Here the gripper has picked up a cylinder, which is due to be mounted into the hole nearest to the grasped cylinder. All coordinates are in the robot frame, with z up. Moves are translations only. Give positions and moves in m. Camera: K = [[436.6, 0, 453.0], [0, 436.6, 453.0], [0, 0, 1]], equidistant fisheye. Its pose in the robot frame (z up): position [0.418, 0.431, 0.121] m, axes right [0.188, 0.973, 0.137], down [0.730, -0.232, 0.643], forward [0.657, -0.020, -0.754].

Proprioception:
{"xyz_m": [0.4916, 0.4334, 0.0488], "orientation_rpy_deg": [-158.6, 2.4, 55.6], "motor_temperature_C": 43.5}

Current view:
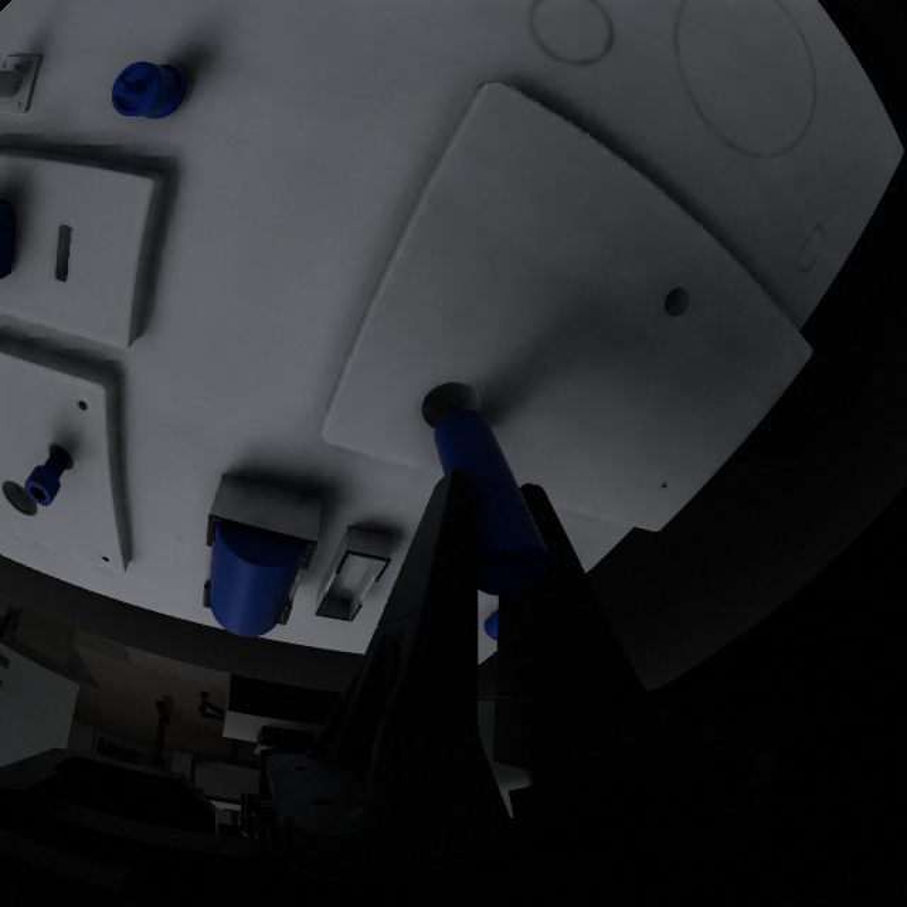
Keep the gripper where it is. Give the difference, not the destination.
[0.0000, 0.0000, 0.0000]
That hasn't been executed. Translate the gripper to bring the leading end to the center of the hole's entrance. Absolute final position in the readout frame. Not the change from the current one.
[0.4859, 0.4323, 0.0440]
